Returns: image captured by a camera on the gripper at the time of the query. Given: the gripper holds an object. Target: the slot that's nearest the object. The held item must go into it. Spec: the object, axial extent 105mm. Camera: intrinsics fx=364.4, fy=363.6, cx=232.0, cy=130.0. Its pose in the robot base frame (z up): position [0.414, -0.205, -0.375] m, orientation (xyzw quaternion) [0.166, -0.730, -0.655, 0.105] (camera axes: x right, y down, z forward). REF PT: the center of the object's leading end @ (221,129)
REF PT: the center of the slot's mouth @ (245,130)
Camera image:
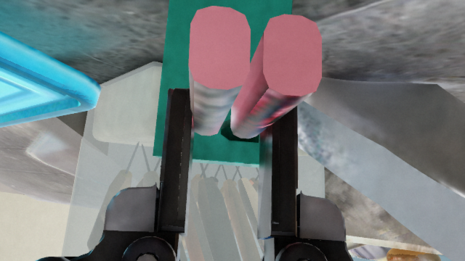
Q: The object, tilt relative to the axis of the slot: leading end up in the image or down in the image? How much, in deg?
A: 0.7° down
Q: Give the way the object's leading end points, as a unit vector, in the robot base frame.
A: [-0.29, 0.96, 0.01]
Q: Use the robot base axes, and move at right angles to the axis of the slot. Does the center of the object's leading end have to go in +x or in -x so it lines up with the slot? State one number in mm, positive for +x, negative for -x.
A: -10.5
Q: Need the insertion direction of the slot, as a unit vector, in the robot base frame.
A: [-0.30, 0.96, 0.00]
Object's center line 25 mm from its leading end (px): (225,120)
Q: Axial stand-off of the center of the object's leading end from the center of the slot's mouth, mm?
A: Can't tell exactly when looking along the axis: probably 0 to 10 mm. A side view would settle it.
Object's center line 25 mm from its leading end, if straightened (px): (225,121)
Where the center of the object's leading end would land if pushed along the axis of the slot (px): (221,129)
